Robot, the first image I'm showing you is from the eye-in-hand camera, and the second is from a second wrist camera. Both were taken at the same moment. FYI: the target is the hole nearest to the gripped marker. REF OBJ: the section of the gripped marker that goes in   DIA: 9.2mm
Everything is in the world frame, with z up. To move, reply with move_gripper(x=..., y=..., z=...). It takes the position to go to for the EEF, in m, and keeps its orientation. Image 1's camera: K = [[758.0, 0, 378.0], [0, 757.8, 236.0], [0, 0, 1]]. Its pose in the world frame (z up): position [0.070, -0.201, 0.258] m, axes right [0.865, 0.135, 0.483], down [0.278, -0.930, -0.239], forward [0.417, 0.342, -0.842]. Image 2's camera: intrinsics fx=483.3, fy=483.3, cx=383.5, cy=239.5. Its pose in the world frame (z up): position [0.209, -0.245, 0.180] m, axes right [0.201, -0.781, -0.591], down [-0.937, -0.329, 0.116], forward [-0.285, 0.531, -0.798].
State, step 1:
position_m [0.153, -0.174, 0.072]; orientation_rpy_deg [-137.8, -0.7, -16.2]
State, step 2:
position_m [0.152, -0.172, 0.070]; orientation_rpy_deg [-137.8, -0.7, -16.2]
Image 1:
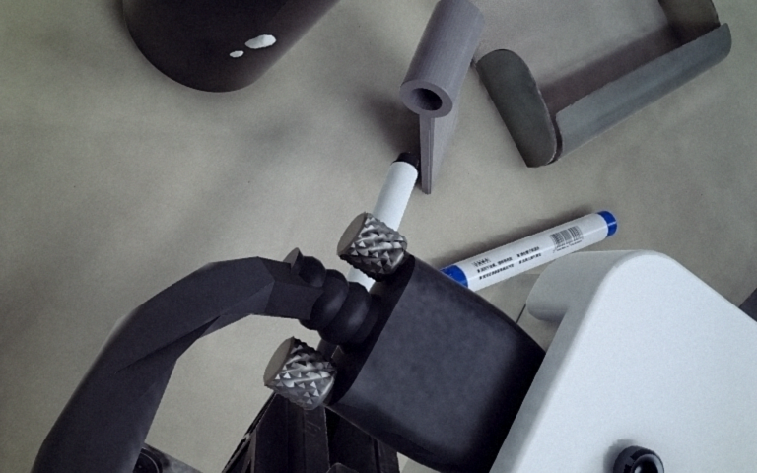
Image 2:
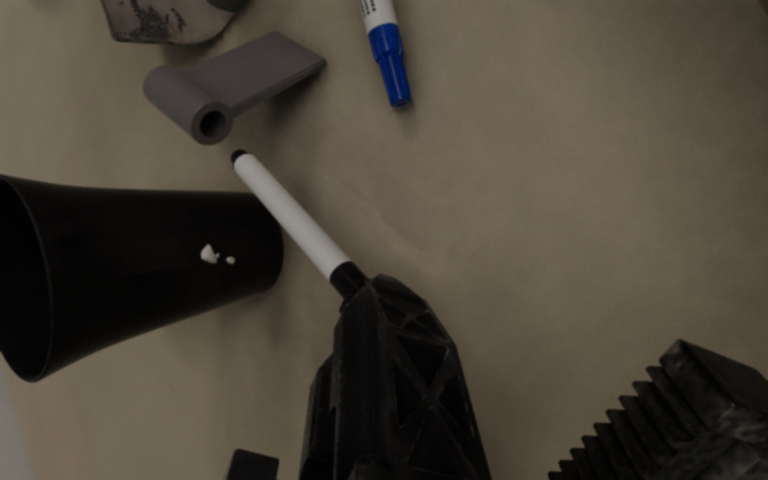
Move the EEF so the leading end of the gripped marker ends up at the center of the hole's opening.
move_gripper(x=0.159, y=-0.143, z=0.063)
